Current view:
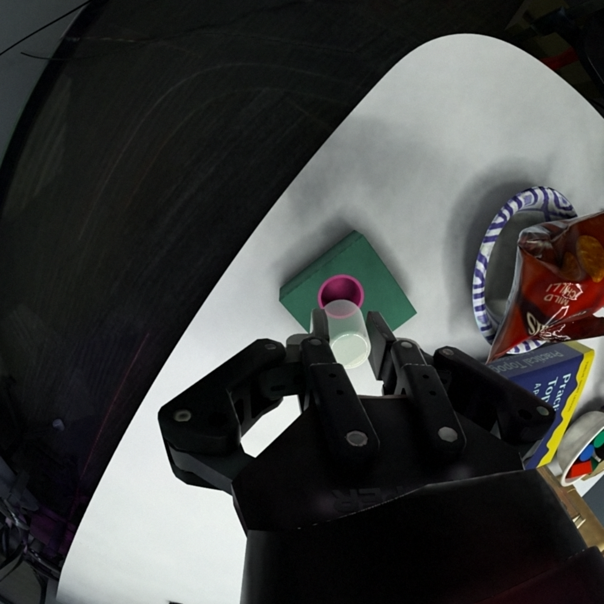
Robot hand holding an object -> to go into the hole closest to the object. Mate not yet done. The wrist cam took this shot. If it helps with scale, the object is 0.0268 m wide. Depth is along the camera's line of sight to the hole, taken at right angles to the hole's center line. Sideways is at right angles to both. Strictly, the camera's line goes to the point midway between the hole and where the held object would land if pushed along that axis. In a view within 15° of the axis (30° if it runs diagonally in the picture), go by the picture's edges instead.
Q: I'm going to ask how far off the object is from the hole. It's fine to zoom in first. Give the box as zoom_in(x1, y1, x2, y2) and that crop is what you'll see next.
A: zoom_in(280, 250, 400, 370)
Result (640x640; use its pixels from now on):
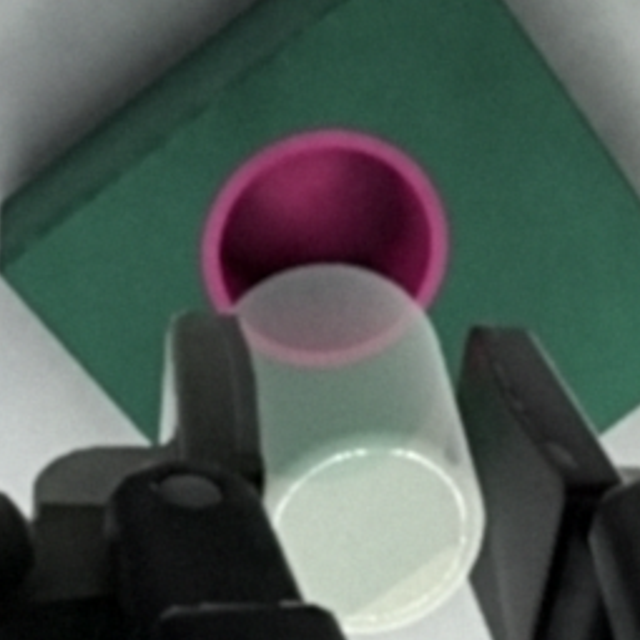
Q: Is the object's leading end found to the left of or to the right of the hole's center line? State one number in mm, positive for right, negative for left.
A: -7
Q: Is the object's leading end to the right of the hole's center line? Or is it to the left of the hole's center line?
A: left
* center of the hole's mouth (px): [326, 251]
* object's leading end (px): [322, 376]
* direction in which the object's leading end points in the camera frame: [-0.01, -0.37, 0.93]
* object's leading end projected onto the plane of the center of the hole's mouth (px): [277, 266]
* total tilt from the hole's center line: 3°
